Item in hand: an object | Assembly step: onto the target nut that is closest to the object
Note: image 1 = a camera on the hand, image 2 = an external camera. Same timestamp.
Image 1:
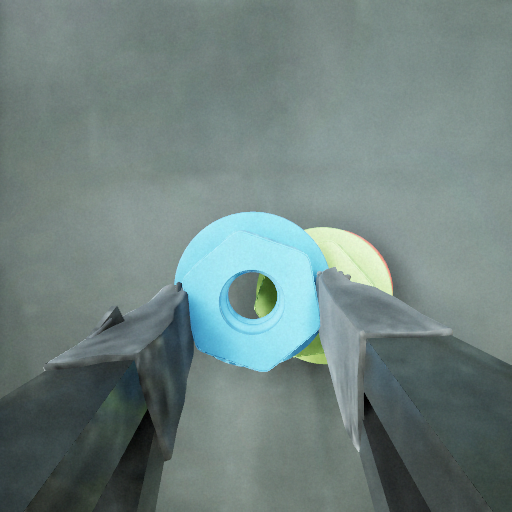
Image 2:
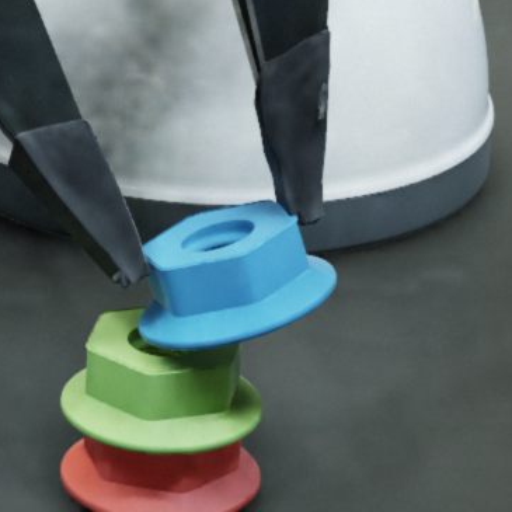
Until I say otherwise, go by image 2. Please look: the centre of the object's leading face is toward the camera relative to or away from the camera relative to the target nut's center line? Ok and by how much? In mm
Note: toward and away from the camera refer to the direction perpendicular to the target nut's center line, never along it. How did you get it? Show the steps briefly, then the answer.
Image 2: leading end at (238, 306), target nut at (165, 338)
Image 1: leading end at (253, 290), target nut at (312, 299)
Let g be the gap along the axis, d the offset away from image 2's camera, and s the offset to the right in image 2
s ≈ 12.0 mm
In image 2 it looks 5.9 mm out along the axis: 0.9 g + 0.44 d - 0.01 s = 5.9
In image 1 it looks -6.5 mm across the axis (down is positive): 0.84 d - 0.53 s = -6.5
Solving: g = 6.8 mm, d = -0.2 mm
So: 0.2 mm toward
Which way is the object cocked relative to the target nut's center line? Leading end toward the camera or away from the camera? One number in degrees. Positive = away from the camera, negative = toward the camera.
-4
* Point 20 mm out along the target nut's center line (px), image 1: (290, 307)
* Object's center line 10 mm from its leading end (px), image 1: (252, 299)
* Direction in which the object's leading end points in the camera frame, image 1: [0.01, -0.11, 0.99]
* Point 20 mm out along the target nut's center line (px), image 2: (170, 228)
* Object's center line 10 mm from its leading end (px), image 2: (222, 252)
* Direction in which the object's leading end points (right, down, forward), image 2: [0.26, 0.91, 0.32]
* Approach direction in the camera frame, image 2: [-0.06, 0.91, 0.40]
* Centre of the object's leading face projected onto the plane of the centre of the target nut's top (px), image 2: (236, 342)
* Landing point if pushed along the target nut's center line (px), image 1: (262, 288)
